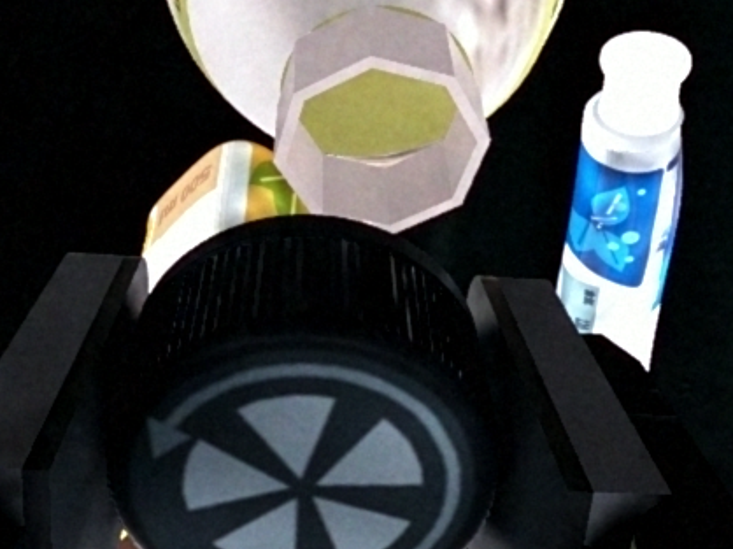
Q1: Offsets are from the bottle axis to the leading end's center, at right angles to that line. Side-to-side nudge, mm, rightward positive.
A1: 8.1 mm
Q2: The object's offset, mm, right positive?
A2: -8.1 mm
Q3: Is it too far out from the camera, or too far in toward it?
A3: Too far in toward the camera, 1.0 mm.
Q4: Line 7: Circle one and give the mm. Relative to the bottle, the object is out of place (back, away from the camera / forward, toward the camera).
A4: Forward, toward the camera, 1.0 mm
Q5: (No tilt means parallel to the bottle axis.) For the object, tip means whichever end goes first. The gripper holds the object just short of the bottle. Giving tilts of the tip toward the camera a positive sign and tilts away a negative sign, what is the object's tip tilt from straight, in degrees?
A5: -10°
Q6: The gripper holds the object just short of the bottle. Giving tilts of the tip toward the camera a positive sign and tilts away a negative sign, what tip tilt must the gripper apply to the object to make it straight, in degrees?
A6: +10°
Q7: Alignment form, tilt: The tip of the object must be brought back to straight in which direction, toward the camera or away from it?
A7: The tip must be brought back 10° toward the camera.
